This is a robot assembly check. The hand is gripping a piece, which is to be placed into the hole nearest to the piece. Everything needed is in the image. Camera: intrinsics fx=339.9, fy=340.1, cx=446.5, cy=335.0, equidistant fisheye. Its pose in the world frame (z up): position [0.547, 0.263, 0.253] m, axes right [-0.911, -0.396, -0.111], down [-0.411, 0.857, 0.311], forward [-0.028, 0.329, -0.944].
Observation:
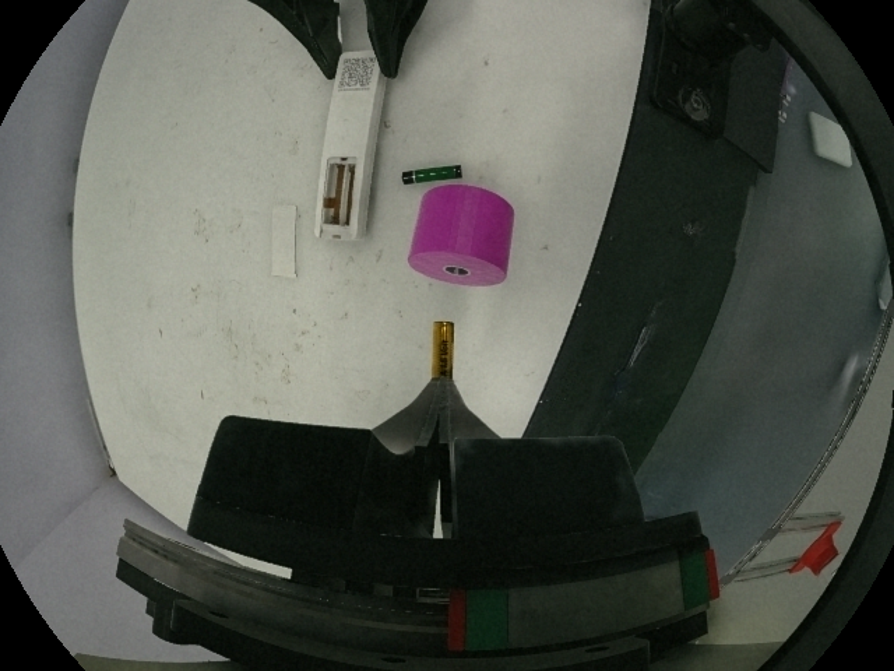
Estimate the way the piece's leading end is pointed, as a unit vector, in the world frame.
[0.38, -0.85, -0.36]
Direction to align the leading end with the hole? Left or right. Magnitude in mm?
right, 1.9 mm
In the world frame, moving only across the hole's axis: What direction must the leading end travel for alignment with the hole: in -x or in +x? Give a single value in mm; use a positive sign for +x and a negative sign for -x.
-2.3
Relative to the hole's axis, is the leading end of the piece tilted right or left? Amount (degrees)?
left, 8.2 degrees
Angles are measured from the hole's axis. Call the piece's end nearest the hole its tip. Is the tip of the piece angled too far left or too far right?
Too far left
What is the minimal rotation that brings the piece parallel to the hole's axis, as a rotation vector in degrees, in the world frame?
[4, 5, -7]
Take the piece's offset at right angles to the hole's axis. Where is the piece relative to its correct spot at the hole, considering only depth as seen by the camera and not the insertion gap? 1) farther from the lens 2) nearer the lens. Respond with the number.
2
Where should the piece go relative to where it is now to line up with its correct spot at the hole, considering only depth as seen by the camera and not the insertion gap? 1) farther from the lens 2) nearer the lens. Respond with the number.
1
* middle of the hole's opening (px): (456, 271)
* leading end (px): (443, 322)
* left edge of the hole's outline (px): (444, 268)
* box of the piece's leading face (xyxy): [432, 321, 454, 322]
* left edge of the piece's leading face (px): (432, 321)
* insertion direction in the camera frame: [0.17, -0.98, 0.12]
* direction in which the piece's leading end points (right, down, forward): [0.03, -1.00, 0.05]
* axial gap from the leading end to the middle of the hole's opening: 28.9 mm
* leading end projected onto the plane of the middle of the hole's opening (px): (454, 264)
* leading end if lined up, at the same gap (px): (447, 325)
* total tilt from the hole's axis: 9.1 degrees
